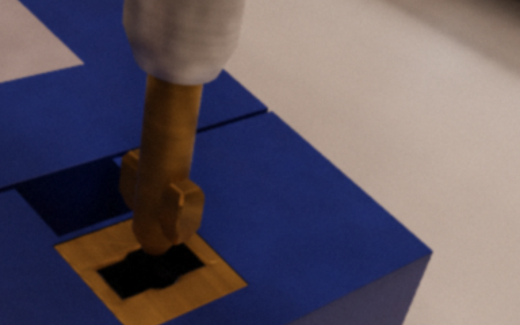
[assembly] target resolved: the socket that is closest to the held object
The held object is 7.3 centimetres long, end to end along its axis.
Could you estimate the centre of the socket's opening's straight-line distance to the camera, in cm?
11.7 cm
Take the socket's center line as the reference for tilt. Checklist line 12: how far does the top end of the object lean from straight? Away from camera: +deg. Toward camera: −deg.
5.1°
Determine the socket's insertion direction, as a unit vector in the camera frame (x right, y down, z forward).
[-0.24, 0.65, 0.72]
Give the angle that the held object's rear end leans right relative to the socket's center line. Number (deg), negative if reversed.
0.8
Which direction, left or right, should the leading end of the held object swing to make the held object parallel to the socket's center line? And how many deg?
Right, 0.8°
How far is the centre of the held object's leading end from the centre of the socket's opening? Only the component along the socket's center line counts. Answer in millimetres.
3.3 mm
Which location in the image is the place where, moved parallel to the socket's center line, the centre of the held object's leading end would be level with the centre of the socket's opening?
[152, 268]
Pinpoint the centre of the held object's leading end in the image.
[154, 249]
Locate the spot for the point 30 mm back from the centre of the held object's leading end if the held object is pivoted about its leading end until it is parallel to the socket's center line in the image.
[177, 32]
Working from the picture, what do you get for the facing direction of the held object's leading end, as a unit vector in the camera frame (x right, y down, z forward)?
[-0.25, 0.71, 0.66]
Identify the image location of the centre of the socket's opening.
[152, 265]
